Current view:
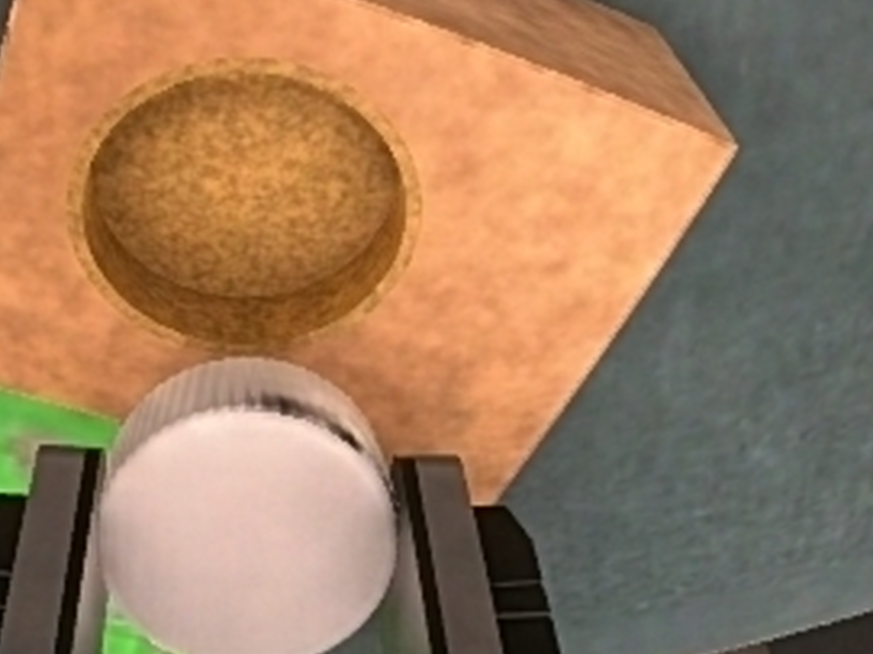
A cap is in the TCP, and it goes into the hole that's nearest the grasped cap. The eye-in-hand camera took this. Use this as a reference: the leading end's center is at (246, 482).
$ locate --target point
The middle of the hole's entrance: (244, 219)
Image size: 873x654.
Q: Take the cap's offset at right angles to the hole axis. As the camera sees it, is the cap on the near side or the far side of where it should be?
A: the far side
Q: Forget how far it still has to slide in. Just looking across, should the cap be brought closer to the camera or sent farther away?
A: closer
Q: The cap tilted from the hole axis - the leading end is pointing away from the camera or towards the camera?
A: Away
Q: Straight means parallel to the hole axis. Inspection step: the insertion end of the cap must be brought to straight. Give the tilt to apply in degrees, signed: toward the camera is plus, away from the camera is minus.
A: 21°
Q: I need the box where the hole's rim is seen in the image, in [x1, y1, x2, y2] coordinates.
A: [81, 73, 406, 343]
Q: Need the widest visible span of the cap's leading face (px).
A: 275 px
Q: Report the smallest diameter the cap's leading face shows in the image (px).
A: 245 px
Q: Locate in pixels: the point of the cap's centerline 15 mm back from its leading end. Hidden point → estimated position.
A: (248, 546)
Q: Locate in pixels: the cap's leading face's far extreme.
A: (246, 599)
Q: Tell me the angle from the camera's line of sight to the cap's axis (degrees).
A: 26 deg
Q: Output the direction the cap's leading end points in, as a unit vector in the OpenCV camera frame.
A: [0.00, -0.26, 0.96]
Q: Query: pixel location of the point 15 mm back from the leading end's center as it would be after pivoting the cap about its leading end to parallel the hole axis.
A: (245, 585)
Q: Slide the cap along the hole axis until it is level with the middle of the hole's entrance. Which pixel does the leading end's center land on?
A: (246, 372)
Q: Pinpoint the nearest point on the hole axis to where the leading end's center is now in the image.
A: (243, 324)
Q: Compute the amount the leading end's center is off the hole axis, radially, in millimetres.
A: 23.5 mm
